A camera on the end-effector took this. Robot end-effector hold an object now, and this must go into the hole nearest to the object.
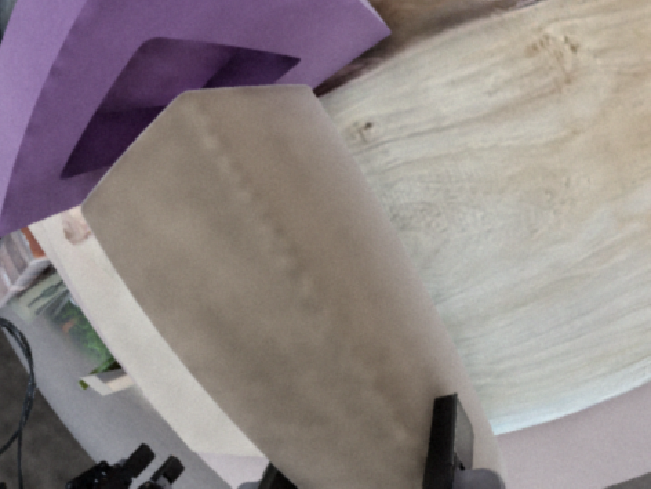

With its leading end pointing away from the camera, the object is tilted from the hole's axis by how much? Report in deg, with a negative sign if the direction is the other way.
-4
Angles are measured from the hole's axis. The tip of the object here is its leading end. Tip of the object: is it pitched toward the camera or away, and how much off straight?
Toward, 4°
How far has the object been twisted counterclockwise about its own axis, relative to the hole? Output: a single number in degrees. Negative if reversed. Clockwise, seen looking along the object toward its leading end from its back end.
-2
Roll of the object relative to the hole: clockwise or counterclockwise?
clockwise
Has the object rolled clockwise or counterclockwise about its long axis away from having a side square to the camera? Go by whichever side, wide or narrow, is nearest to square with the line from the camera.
counterclockwise
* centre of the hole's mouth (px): [189, 107]
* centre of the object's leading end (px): [202, 132]
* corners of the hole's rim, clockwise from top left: [147, 36], [303, 58], [209, 140], [56, 181]
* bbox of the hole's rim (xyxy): [56, 36, 303, 181]
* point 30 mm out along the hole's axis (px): [243, 195]
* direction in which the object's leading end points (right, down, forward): [-0.53, -0.84, -0.14]
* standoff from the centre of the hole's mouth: 0.75 cm
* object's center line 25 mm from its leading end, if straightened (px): [247, 204]
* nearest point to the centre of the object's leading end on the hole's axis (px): [202, 128]
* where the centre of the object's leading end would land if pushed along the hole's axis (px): [189, 111]
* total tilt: 4 deg
